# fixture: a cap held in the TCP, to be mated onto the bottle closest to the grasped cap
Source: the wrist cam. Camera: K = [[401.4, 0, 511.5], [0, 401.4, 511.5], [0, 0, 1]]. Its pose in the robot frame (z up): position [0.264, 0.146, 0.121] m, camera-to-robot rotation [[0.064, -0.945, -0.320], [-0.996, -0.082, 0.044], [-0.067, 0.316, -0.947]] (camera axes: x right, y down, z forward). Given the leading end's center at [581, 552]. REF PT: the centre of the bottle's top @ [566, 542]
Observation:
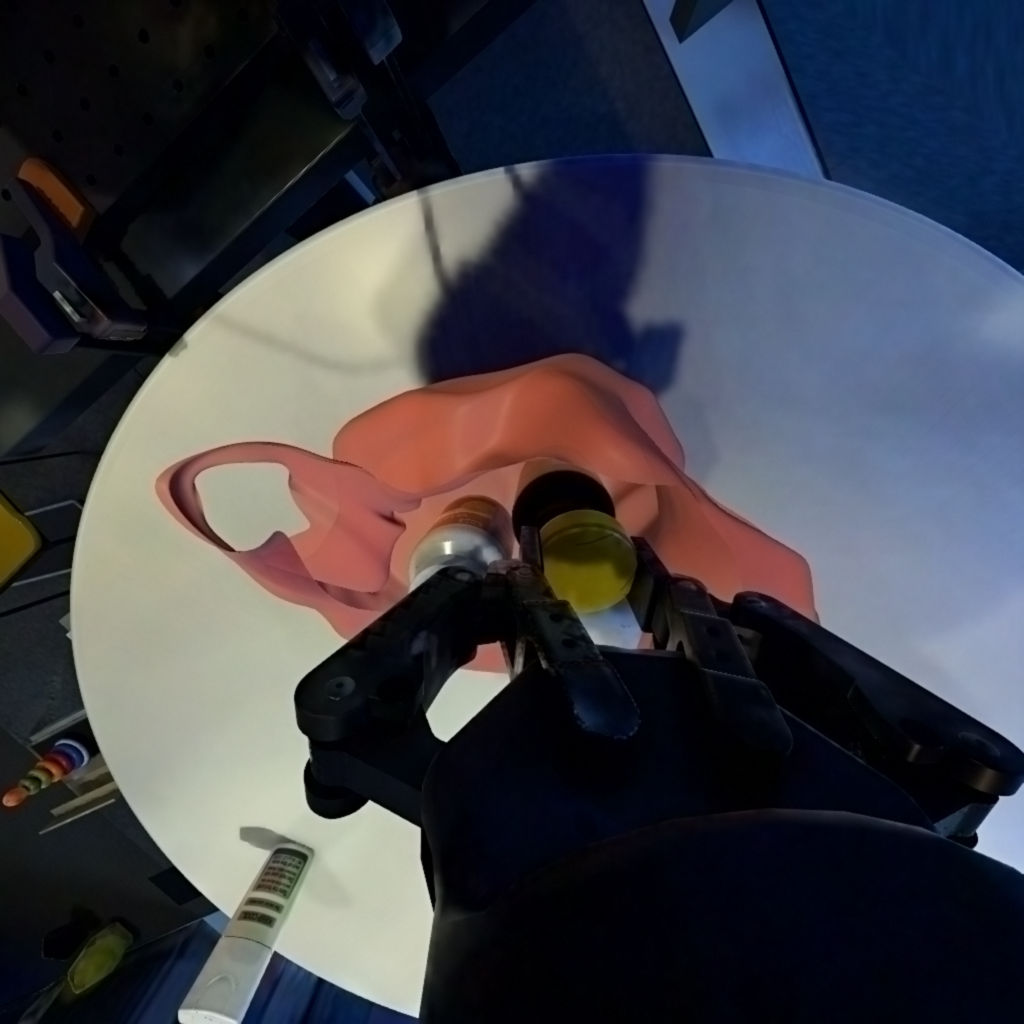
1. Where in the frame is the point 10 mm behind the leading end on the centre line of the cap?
[584, 567]

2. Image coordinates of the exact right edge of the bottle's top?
[604, 535]

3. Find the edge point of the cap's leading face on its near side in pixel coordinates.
[573, 510]

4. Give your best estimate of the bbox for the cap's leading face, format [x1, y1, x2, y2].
[532, 509, 630, 590]

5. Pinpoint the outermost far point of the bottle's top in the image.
[573, 575]

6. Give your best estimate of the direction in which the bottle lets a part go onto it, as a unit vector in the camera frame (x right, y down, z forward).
[0.07, -0.32, 0.95]

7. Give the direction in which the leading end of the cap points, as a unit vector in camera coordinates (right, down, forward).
[0.03, -0.48, 0.88]

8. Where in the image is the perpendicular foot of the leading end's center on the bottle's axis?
[567, 546]

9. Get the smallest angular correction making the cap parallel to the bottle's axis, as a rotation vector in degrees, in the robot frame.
[-3, 10, 0]

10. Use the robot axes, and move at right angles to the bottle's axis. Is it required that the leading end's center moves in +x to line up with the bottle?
yes

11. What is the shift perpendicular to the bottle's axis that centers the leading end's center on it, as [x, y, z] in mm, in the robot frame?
[2.1, 5.9, 0.0]

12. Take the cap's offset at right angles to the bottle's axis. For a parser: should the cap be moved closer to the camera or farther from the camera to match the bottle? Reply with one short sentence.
It should be moved closer to the camera.

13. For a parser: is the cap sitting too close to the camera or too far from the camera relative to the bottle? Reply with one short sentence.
It is too far from the camera.

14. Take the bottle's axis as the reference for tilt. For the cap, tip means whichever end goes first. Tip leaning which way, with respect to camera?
Toward the camera.

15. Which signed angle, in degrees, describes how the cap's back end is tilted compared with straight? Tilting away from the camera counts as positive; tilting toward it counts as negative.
+11°
